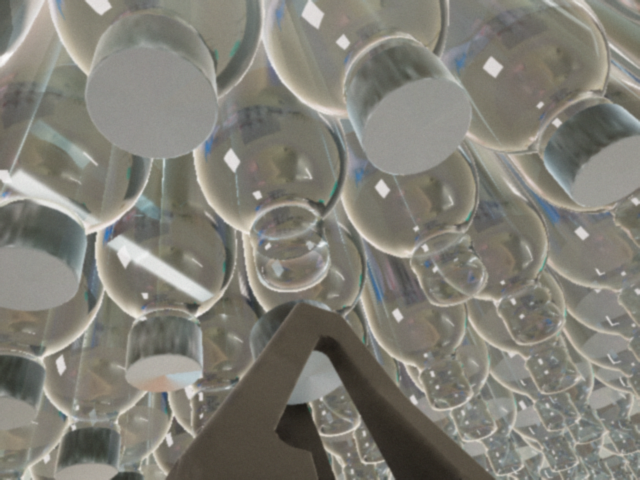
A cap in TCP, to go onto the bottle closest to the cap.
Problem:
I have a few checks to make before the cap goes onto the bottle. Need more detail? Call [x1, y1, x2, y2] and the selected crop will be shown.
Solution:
[210, 210, 410, 410]
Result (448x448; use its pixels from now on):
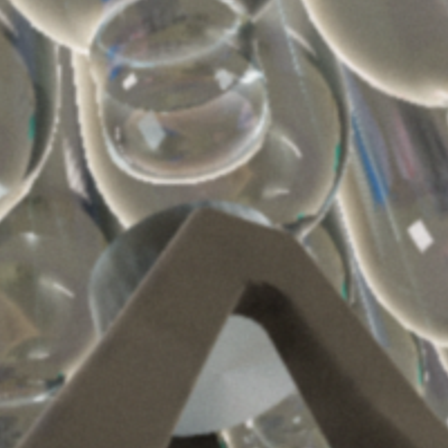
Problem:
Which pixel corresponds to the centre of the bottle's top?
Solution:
(189, 132)
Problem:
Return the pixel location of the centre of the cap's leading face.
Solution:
(186, 273)
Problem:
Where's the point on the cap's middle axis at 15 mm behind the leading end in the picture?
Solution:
(216, 358)
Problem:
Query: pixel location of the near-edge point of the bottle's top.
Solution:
(179, 75)
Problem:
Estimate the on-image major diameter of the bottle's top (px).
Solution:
169 px
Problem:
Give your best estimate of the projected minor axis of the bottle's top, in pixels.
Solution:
108 px
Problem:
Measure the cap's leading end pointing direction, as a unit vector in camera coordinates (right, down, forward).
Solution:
[-0.30, -0.60, 0.74]
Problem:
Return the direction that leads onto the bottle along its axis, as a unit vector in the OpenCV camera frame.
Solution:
[-0.19, -0.71, 0.68]
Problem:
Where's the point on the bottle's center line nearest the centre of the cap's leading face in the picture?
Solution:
(210, 230)
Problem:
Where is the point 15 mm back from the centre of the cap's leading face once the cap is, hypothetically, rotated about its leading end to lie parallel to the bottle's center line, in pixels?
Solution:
(204, 369)
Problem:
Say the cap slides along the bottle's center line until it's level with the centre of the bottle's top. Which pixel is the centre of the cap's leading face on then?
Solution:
(168, 176)
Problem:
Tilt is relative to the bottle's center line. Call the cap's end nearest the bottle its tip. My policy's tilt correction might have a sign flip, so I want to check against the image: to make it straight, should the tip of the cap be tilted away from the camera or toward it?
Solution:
The tip should be tilted toward the camera.
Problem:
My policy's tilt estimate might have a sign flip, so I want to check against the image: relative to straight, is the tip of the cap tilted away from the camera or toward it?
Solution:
The tip is tilted away from the camera.
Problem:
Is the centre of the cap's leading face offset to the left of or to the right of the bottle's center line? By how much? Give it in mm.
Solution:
Left, 4 mm
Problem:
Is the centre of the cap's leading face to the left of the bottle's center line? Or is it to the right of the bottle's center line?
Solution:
Left
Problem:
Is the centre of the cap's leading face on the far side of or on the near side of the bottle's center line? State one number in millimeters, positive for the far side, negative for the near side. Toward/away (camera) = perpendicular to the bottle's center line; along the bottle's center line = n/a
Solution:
9
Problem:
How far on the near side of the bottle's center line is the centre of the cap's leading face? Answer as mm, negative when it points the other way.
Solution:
-9
